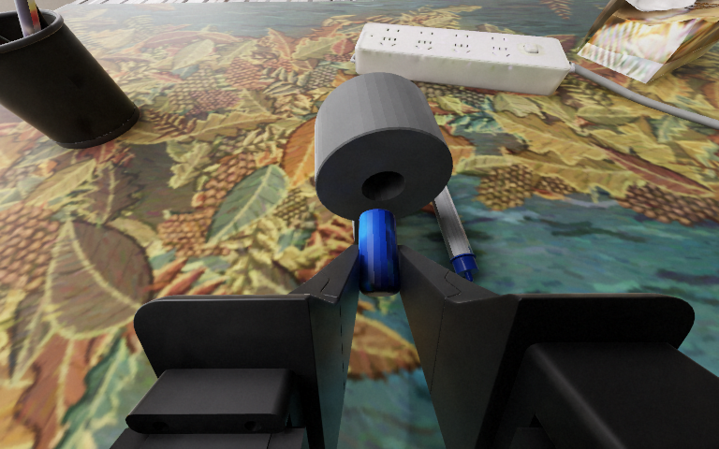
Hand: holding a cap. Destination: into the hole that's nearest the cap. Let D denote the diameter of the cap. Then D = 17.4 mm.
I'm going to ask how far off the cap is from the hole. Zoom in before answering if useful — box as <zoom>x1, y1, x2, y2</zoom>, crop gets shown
<zoom>260, 120, 460, 320</zoom>
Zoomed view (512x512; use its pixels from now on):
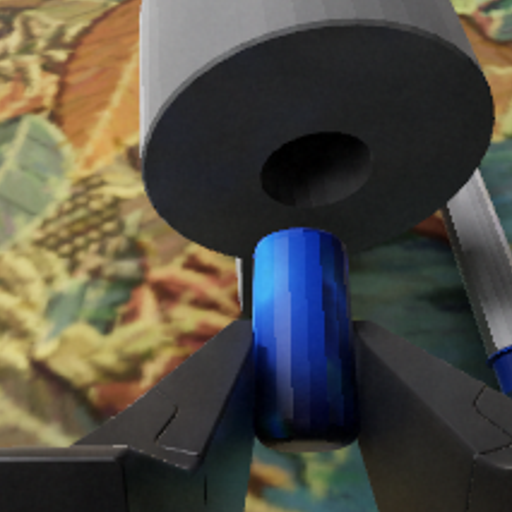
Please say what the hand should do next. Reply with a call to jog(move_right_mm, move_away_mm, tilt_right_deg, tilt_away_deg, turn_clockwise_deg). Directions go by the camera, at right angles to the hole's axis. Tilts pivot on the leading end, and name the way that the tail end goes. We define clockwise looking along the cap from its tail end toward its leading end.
jog(5.8, -5.5, 7, -3, 0)
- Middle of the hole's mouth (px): (316, 172)
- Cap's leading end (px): (300, 249)
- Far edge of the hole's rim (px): (322, 206)
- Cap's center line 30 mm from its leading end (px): (305, 408)
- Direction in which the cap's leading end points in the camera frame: [0.00, -0.90, 0.44]
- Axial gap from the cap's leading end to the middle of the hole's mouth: 13 mm
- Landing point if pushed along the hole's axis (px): (290, 195)
